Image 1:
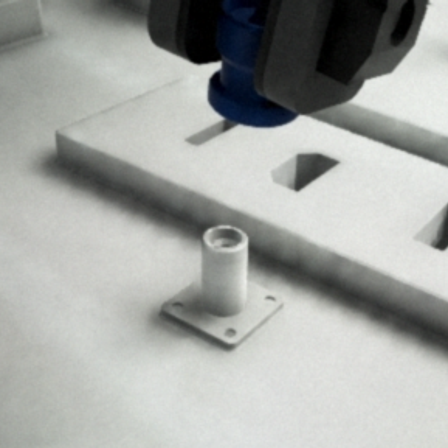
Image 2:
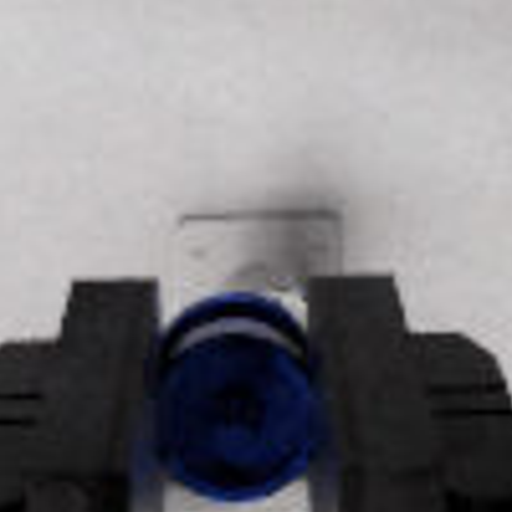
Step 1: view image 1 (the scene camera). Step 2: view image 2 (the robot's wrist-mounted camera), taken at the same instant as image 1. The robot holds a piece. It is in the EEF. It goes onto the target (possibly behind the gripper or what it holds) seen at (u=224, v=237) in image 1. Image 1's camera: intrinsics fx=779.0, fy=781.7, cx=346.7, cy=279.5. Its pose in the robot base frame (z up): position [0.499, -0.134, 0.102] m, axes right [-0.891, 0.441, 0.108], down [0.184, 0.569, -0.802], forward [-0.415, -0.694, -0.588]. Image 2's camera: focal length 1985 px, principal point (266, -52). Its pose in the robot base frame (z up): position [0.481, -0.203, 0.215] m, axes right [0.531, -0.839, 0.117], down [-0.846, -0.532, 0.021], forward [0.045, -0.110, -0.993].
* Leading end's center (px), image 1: (254, 105)
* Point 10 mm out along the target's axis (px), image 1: (225, 188)
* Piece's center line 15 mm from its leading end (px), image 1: (266, 9)
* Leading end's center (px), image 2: (235, 375)
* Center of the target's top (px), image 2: (277, 331)
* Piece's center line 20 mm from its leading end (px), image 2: (235, 437)
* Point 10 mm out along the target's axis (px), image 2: (290, 353)
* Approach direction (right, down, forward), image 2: [-0.12, -0.02, 0.99]
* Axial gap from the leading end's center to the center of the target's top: 28.5 mm
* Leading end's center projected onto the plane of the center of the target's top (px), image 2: (205, 307)
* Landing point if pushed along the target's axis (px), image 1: (248, 258)
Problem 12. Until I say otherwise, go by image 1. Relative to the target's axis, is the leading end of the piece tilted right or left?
Left
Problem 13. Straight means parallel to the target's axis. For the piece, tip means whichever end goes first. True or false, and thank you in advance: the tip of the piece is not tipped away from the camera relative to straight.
False
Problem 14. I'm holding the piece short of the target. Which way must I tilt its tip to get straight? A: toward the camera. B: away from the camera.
A
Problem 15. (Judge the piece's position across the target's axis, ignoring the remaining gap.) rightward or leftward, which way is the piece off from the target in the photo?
rightward
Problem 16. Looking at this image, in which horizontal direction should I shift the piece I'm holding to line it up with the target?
To the left.
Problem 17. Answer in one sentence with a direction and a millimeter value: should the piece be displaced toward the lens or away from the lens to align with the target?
It should be displaced 6.3 mm away from the lens.
